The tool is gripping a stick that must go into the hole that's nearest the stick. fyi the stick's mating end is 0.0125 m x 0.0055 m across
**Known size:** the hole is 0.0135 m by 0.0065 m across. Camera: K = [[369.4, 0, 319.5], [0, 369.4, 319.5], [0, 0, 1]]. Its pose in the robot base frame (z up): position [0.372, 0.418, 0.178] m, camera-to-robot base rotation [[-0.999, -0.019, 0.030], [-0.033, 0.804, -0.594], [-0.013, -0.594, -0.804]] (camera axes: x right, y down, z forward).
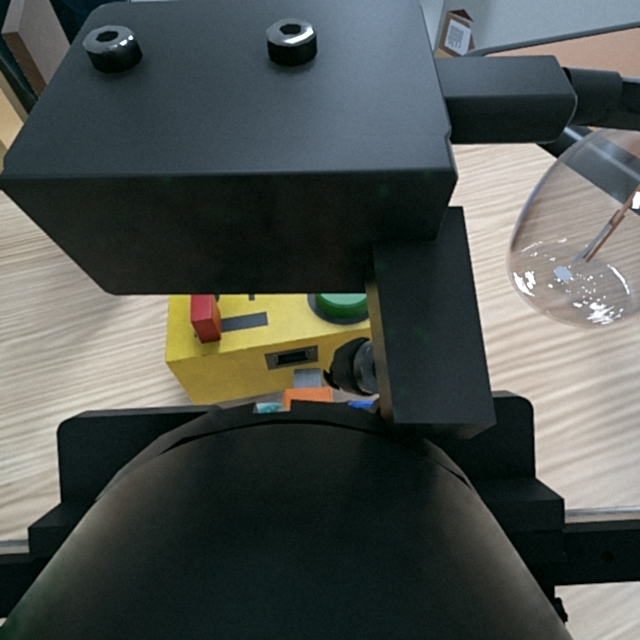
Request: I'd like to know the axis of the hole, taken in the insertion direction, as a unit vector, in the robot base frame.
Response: [0.22, -0.97, 0.00]
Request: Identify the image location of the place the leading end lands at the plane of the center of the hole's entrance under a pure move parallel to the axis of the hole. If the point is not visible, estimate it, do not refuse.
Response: [305, 360]
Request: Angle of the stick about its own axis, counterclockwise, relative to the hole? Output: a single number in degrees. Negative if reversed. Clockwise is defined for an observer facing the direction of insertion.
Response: -1
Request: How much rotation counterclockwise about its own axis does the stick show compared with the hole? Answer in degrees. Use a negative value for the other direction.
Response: -1
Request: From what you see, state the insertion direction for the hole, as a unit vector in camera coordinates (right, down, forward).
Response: [-0.19, -0.79, 0.59]
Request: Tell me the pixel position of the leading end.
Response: [307, 371]
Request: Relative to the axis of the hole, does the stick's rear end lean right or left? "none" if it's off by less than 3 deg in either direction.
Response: Left
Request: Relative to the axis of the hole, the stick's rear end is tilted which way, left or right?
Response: Left
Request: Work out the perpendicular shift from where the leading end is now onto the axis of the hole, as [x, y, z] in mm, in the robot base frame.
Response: [5.7, 1.3, 4.3]
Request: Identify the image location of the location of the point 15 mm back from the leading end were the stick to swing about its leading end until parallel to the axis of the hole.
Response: [313, 401]
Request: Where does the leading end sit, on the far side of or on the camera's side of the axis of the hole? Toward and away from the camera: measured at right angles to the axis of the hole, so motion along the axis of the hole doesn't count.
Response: Far side
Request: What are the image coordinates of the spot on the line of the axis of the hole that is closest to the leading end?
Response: [294, 369]
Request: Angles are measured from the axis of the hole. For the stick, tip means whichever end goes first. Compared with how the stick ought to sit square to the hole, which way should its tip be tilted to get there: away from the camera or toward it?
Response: Toward it
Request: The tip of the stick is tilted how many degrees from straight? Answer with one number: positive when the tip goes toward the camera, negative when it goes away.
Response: -19°
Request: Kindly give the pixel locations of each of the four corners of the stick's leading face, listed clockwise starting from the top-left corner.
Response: [293, 367], [321, 366], [321, 375], [294, 376]
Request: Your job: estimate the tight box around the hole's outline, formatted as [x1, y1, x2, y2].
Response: [275, 350, 308, 364]
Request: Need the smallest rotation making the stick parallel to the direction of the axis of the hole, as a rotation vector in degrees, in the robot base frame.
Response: [-18, -4, 8]
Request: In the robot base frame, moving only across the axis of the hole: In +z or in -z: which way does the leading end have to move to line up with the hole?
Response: +z
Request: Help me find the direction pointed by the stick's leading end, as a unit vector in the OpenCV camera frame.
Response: [-0.04, -0.57, 0.82]
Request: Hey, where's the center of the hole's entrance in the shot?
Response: [292, 357]
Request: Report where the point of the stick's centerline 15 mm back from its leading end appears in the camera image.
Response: [308, 395]
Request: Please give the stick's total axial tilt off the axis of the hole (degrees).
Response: 20 deg
